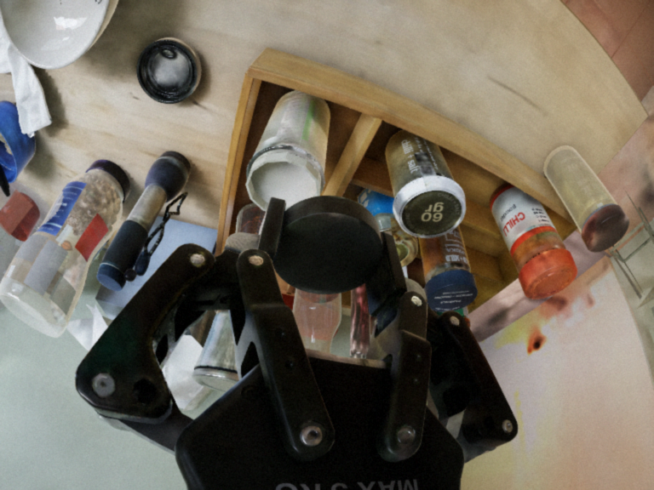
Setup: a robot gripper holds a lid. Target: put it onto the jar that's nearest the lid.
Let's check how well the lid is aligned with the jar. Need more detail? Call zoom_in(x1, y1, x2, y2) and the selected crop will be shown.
zoom_in(210, 80, 460, 330)
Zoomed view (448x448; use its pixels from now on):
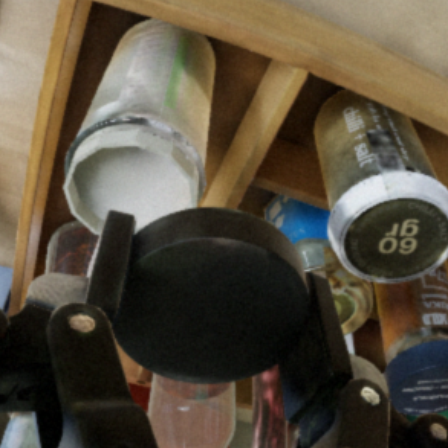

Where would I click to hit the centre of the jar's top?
(129, 197)

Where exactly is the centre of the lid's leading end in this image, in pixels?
(208, 288)

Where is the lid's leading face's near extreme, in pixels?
(226, 207)

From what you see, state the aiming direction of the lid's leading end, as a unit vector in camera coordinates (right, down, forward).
[-0.02, -0.67, 0.75]

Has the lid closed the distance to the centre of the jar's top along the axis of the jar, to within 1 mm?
No

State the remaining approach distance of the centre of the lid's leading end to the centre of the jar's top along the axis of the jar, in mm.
43.3 mm

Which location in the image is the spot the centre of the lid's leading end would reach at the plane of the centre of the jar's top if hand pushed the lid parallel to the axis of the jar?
(215, 184)

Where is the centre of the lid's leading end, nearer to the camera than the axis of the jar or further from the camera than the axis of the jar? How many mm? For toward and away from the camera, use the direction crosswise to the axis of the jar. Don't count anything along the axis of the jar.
10.6 mm nearer

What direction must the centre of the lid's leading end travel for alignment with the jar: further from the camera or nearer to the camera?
Further

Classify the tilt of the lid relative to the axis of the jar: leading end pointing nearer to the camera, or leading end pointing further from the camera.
Further

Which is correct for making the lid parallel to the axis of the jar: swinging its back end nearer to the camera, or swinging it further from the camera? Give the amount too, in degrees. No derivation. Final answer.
8 degrees further

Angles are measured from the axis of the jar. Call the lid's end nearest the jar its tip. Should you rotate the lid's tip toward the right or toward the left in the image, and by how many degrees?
Toward the right, 3°

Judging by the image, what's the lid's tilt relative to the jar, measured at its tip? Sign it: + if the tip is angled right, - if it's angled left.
-3°
